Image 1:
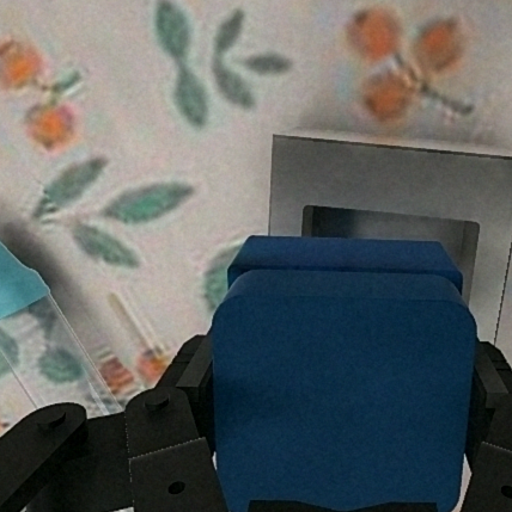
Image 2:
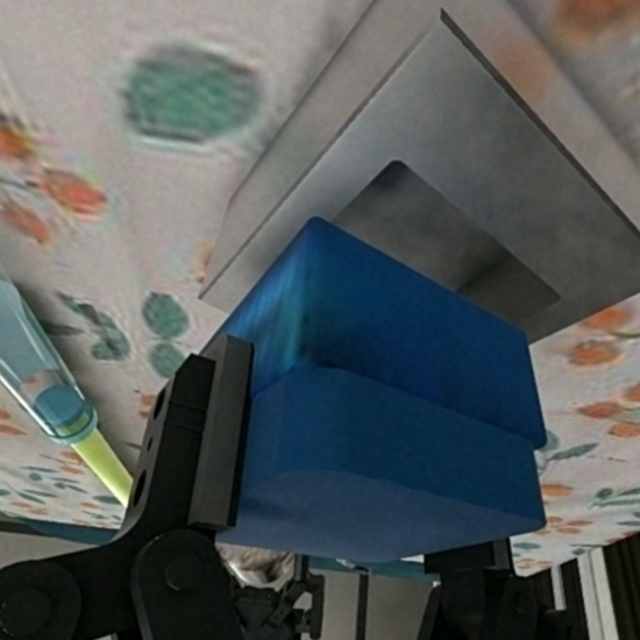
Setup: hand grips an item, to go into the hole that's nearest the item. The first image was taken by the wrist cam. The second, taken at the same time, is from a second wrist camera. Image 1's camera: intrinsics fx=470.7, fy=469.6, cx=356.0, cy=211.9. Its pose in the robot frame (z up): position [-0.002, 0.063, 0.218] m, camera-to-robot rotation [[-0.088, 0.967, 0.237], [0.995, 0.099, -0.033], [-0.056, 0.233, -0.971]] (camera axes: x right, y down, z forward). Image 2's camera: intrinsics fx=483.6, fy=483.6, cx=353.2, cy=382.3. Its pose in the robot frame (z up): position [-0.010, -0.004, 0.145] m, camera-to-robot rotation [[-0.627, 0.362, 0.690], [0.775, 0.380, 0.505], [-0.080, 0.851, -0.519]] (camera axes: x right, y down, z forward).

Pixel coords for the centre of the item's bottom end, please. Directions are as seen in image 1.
(342, 325)

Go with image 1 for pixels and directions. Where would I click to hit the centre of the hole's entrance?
(383, 294)

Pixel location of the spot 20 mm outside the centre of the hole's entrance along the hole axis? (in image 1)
(382, 317)

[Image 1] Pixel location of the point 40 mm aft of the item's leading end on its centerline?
(341, 395)

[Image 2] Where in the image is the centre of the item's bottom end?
(353, 343)

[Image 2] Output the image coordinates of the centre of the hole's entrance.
(402, 299)

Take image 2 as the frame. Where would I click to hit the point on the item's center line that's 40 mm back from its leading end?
(350, 491)

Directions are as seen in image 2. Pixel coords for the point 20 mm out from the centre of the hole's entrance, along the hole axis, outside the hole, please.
(400, 354)

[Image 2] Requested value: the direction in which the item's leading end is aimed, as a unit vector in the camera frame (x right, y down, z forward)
[0.01, -0.87, 0.49]

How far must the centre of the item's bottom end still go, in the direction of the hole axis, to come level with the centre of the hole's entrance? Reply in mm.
21.3 mm

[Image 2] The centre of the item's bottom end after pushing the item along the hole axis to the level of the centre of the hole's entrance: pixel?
(359, 283)

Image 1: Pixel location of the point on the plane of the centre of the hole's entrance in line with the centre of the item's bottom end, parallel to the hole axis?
(347, 299)

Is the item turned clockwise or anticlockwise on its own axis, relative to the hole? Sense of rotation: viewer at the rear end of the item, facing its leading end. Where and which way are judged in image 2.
Anticlockwise

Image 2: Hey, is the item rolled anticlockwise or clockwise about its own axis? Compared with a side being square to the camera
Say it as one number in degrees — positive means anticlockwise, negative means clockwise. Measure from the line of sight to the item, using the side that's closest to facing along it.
-35

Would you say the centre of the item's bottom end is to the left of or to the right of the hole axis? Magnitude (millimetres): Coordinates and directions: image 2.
Left, 12.9 mm

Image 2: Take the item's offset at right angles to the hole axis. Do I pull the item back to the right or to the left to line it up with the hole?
right

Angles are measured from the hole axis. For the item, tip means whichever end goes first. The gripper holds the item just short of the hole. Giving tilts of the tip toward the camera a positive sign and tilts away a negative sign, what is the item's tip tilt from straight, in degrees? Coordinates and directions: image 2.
+2°

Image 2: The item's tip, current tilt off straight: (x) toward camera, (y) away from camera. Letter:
x

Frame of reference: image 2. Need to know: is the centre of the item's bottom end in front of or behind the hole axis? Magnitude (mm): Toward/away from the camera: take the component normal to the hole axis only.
In front, 5.6 mm

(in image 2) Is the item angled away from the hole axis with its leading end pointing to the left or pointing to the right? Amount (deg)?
Left, 4 deg

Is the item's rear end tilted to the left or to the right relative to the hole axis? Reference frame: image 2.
Right

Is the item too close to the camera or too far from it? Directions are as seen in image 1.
Too far

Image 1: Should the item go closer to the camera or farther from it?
Closer
